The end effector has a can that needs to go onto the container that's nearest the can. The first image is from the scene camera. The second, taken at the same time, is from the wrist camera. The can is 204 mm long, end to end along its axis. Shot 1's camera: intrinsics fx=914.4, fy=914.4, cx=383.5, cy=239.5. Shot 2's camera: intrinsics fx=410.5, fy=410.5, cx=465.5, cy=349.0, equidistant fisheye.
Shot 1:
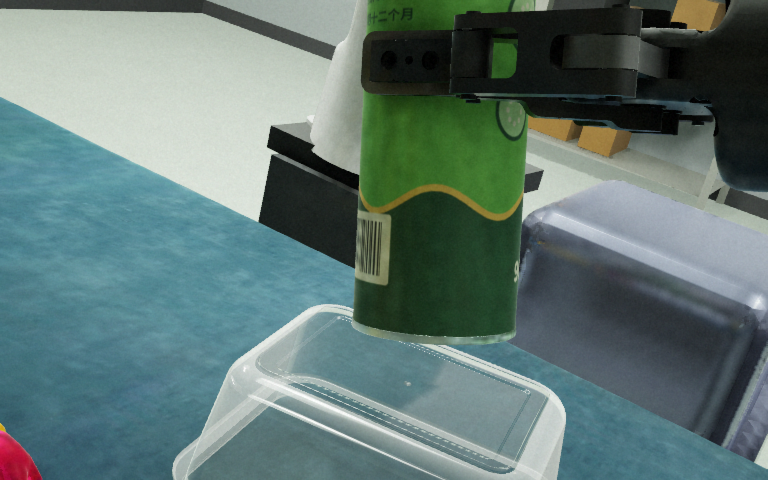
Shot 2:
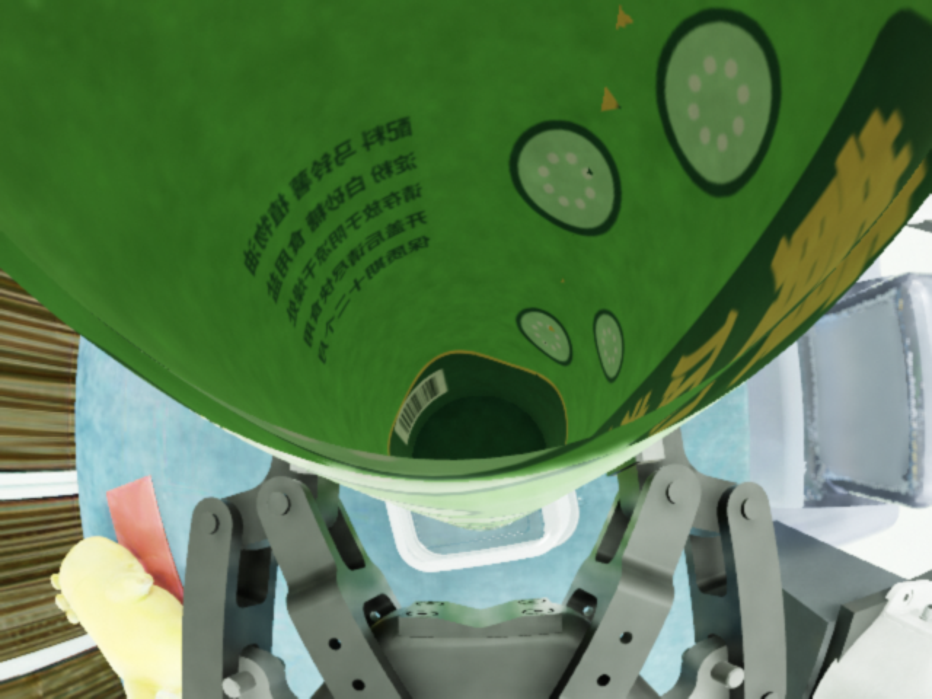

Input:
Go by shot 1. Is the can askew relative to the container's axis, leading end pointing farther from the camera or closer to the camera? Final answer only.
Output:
Closer
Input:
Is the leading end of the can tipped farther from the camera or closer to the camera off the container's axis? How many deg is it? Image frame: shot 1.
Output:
15° closer
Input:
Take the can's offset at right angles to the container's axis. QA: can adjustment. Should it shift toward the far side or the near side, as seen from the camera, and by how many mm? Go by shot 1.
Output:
Near side, 15 mm
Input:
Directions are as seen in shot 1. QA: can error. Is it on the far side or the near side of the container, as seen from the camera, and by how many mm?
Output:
Far side, 15 mm
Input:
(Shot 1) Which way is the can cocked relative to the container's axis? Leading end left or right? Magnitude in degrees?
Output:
12° right
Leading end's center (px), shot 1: [433, 328]
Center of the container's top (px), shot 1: [407, 379]
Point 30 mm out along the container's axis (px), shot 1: [426, 311]
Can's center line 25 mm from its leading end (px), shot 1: [436, 266]
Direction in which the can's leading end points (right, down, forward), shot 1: [-0.05, 0.99, 0.09]
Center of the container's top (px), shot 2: [455, 461]
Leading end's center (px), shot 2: [480, 461]
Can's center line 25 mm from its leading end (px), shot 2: [479, 450]
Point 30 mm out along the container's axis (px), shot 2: [440, 469]
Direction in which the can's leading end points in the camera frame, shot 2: [0.05, 0.44, 0.90]
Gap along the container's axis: 17 mm
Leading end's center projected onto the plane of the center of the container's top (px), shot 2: [485, 457]
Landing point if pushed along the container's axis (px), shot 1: [422, 365]
